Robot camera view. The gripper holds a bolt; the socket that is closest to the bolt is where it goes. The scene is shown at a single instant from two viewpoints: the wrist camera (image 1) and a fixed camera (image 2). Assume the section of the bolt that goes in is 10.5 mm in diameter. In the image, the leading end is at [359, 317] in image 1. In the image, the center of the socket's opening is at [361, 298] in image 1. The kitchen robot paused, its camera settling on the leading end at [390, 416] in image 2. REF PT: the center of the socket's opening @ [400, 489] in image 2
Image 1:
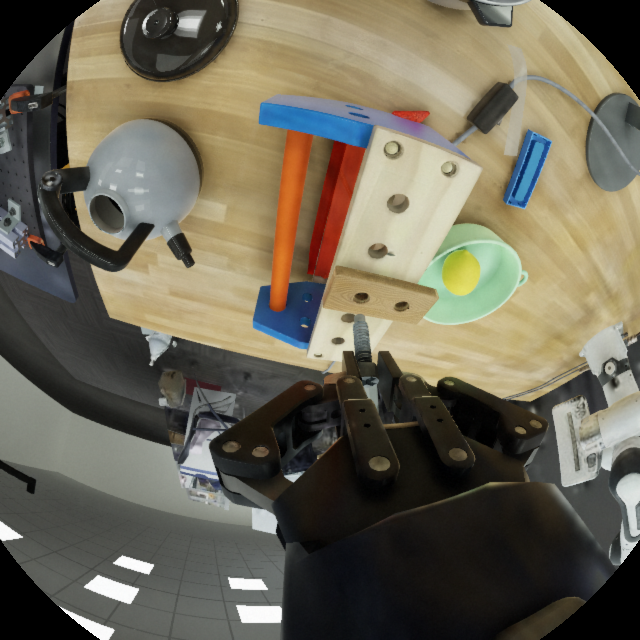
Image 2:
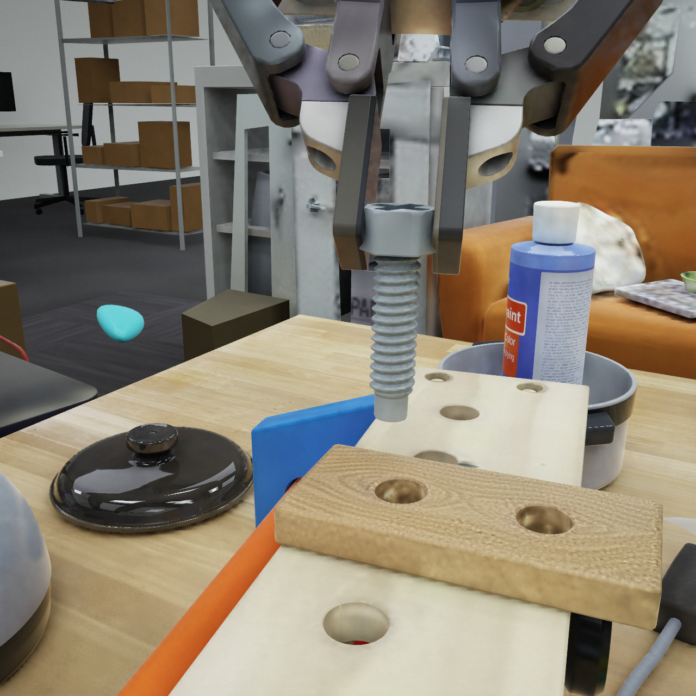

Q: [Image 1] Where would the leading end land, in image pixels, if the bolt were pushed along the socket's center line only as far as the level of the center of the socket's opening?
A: [357, 297]

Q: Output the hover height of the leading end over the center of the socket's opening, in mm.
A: 19.5

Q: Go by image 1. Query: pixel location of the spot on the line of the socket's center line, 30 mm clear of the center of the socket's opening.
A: [364, 330]

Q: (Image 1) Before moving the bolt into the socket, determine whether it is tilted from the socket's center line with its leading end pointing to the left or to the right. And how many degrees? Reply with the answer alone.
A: 1° left

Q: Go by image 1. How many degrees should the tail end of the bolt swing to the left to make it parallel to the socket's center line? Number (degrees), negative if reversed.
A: 1

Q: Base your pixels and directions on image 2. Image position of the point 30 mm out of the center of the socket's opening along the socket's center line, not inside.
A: [403, 380]

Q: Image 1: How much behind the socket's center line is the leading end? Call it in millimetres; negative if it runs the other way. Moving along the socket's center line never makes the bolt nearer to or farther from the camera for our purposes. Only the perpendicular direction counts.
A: -2.1

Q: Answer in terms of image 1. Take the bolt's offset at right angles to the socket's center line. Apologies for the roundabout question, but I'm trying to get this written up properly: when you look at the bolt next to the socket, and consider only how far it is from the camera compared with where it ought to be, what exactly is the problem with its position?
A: It's too close to the camera

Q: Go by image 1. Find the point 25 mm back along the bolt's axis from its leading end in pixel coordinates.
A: [362, 345]

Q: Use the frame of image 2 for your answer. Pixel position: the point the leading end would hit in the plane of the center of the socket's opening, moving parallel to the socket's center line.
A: [389, 486]

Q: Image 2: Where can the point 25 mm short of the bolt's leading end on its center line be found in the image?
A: [394, 320]

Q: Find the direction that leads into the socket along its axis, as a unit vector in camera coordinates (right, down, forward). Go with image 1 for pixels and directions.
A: [0.03, -0.80, 0.60]

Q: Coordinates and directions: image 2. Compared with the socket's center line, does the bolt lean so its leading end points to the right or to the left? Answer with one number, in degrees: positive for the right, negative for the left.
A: -1
